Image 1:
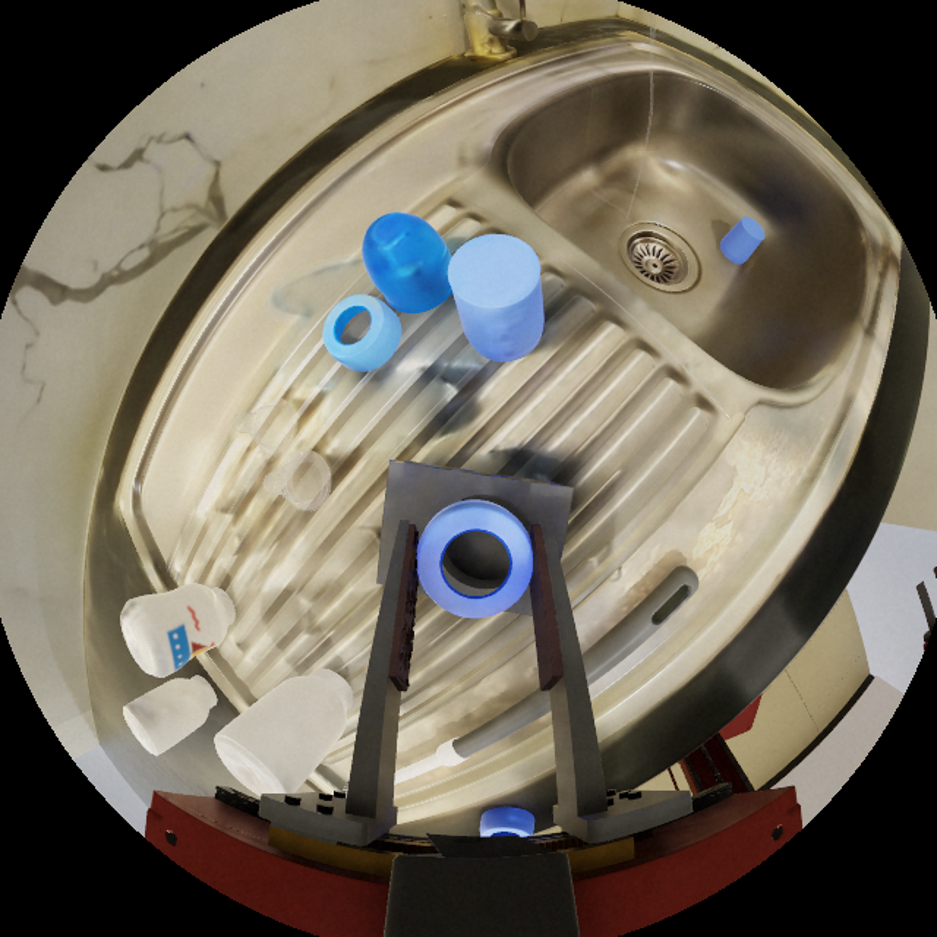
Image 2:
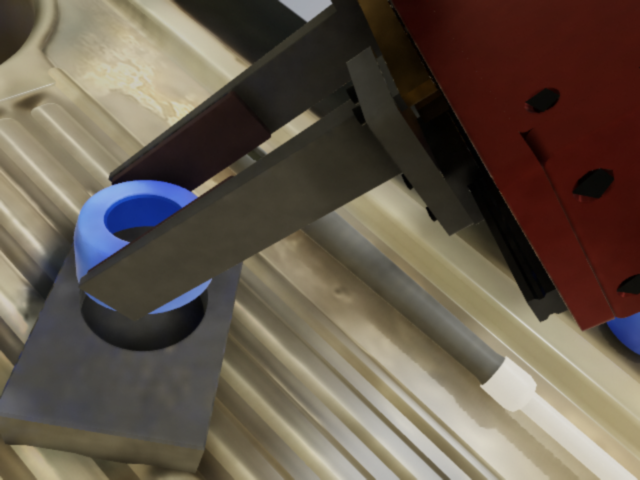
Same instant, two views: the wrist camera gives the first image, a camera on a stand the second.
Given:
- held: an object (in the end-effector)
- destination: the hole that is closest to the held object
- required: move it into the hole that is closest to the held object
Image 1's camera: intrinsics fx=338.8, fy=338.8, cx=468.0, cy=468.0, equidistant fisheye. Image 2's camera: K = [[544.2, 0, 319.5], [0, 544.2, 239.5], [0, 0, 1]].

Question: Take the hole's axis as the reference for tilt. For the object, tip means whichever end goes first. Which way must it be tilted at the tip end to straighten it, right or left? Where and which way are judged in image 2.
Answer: left
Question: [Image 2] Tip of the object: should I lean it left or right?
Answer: Left.
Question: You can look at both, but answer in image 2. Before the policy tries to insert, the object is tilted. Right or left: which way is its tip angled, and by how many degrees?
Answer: Right, 5 degrees
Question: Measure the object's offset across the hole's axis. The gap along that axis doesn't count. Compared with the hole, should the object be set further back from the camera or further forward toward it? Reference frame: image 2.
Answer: Further back
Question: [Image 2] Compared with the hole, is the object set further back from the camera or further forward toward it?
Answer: Further forward
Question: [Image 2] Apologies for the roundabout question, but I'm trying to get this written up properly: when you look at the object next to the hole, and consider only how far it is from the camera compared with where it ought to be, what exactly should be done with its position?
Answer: Move it farther from the camera
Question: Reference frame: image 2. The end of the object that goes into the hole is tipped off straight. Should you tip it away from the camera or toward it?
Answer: away
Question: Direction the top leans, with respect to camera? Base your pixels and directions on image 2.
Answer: Away from the camera.
